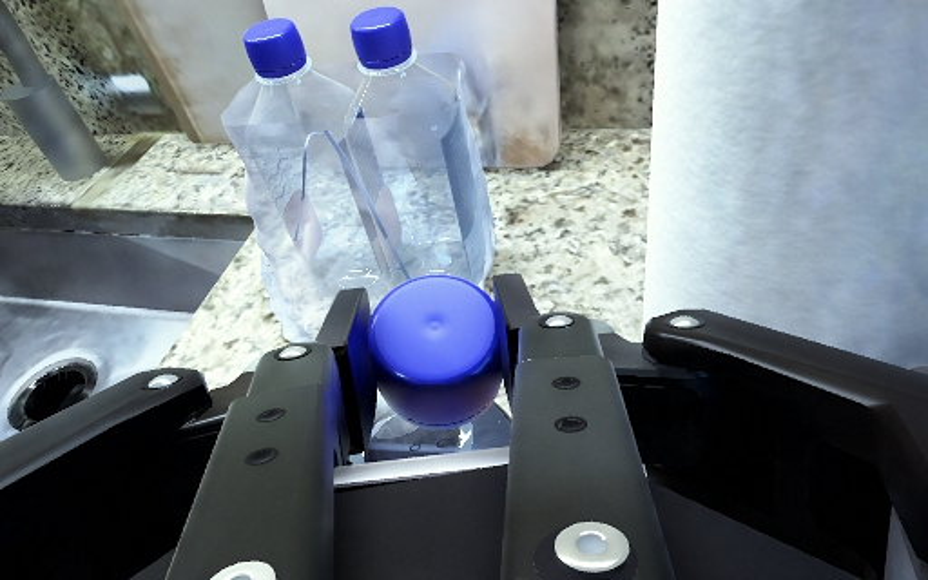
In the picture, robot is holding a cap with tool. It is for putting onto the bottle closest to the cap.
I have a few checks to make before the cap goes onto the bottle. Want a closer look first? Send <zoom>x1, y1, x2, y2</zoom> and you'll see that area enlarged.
<zoom>290, 210, 650, 570</zoom>
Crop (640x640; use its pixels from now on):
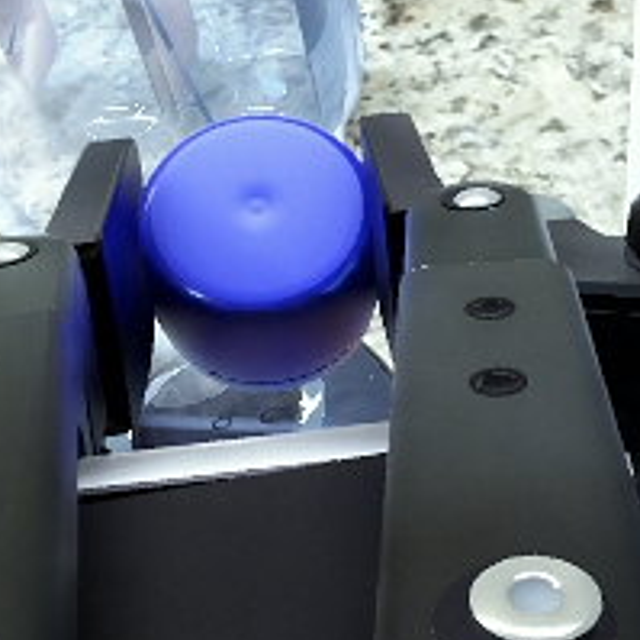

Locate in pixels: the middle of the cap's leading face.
(267, 291)

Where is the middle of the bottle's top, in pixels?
(184, 333)

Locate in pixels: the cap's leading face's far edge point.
(234, 204)

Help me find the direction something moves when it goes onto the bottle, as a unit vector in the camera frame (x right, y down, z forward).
[0.17, 0.70, 0.70]

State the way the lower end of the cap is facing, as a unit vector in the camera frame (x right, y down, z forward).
[0.03, 0.57, 0.82]

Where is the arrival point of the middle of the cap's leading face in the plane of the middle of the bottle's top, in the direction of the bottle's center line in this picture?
(275, 315)

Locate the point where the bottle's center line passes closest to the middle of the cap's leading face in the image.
(174, 310)

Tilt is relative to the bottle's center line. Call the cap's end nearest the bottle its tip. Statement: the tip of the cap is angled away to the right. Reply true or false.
false

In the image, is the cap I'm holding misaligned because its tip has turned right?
No

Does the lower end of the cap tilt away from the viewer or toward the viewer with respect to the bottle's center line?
Away

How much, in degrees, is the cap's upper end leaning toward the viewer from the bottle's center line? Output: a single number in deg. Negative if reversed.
12

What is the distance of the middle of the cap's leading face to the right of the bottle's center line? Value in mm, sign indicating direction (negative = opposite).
12.5

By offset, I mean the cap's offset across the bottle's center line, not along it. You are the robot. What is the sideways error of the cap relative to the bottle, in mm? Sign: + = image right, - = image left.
+12.5 mm
